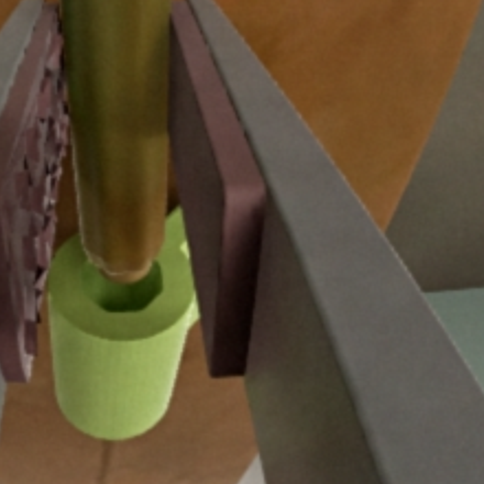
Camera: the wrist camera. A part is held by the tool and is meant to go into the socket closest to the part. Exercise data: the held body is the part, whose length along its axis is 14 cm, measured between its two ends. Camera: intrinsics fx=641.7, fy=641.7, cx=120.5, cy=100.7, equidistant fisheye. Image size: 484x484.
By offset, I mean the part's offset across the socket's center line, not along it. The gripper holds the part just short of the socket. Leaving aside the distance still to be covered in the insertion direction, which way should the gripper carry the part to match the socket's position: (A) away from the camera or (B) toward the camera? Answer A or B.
A

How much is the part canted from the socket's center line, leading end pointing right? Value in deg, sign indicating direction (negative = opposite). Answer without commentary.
4.3

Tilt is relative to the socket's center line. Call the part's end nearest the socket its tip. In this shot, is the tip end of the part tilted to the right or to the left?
It's tilted to the right.

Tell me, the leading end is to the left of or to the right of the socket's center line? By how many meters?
0.0003 m right

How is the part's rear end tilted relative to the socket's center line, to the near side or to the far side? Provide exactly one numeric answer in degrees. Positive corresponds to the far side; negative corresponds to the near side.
6.0

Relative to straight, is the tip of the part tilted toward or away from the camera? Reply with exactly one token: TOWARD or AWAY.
TOWARD

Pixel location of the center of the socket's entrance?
[121, 278]

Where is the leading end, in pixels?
[123, 268]

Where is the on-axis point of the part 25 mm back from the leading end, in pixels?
[120, 162]

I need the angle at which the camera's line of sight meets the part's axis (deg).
42.7

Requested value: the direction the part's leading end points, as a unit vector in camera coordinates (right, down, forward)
[0.03, 0.84, 0.54]

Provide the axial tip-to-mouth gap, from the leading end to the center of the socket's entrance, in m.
0.0081

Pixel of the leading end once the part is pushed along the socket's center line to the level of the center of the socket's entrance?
[121, 293]

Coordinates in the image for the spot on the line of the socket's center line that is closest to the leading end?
[123, 253]
